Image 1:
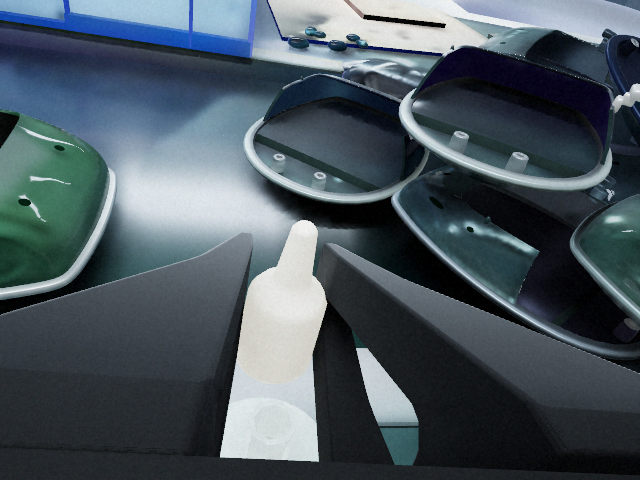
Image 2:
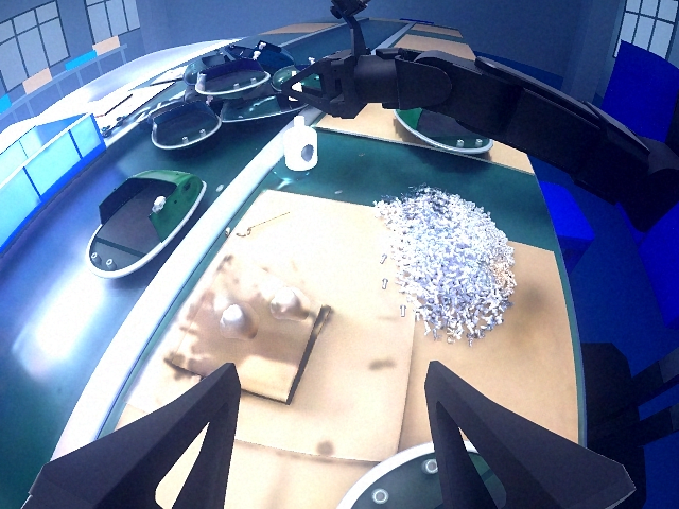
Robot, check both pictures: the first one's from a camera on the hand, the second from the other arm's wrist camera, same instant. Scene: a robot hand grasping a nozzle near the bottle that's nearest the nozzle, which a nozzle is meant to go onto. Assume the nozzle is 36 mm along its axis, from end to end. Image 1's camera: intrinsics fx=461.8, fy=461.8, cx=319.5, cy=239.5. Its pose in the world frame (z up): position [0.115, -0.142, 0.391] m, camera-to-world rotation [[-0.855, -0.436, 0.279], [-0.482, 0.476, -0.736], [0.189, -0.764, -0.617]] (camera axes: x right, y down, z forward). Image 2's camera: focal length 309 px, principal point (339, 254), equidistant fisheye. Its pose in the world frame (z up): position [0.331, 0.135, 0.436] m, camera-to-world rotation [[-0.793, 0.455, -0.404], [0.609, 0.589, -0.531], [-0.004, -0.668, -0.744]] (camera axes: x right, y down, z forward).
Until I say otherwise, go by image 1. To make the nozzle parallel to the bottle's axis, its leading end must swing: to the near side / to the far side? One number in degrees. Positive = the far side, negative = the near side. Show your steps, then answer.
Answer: If it were straight, the nozzle would be seen about 37° from end-on
It's seen about 39° from end-on
Its back end leans 39 - 37 = 2° to the far side, so its leading end points to the near side
Final answer: 2
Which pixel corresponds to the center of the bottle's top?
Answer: (272, 421)
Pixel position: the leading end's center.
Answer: (273, 351)
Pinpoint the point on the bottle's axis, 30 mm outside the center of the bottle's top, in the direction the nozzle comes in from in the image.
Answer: (289, 352)
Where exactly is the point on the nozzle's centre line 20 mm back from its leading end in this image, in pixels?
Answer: (287, 288)
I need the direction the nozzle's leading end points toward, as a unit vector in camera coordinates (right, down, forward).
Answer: [-0.19, 0.78, 0.59]
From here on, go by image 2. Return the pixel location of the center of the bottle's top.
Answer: (298, 117)
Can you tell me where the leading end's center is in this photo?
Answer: (295, 98)
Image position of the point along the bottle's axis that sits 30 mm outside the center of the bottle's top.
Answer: (297, 96)
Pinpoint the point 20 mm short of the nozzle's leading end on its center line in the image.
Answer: (294, 83)
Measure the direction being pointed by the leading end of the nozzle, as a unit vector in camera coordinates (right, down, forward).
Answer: [0.03, 0.68, 0.73]
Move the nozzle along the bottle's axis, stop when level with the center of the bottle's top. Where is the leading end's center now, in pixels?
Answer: (297, 118)
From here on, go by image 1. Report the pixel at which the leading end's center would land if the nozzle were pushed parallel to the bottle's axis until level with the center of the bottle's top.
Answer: (259, 419)
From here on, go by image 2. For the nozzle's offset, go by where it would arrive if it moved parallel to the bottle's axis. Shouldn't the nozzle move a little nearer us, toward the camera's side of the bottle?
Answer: No
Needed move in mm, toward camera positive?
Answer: -2.7 mm
